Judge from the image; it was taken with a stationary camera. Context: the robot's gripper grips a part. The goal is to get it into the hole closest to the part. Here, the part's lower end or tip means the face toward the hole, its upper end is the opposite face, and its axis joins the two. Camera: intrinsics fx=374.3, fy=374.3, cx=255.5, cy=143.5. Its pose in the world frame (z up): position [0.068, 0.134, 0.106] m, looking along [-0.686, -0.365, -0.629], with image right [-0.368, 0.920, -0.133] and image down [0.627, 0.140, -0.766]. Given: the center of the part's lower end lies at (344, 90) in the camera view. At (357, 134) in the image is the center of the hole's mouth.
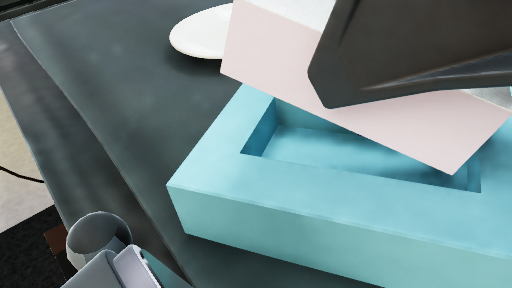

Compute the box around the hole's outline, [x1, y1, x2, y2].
[239, 95, 481, 193]
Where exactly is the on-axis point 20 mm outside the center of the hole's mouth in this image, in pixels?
(359, 82)
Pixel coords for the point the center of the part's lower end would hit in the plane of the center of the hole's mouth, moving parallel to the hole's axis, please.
(343, 132)
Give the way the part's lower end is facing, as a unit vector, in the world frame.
[0.01, -0.37, -0.93]
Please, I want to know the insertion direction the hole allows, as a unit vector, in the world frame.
[0.00, 0.00, -1.00]
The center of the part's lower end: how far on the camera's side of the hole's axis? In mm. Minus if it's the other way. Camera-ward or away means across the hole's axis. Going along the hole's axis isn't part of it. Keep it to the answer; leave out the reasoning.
-0.8
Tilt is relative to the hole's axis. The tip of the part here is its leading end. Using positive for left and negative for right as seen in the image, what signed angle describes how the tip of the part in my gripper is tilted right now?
22°
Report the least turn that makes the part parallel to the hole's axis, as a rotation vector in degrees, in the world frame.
[22, 0, 0]
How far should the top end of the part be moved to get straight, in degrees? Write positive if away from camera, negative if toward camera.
+3°
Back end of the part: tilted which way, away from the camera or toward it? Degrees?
Toward the camera, 3°
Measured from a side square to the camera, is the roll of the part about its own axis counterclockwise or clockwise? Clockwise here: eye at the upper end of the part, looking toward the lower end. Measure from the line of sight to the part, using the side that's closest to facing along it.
Counterclockwise
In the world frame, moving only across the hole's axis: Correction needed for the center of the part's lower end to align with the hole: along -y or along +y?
+y
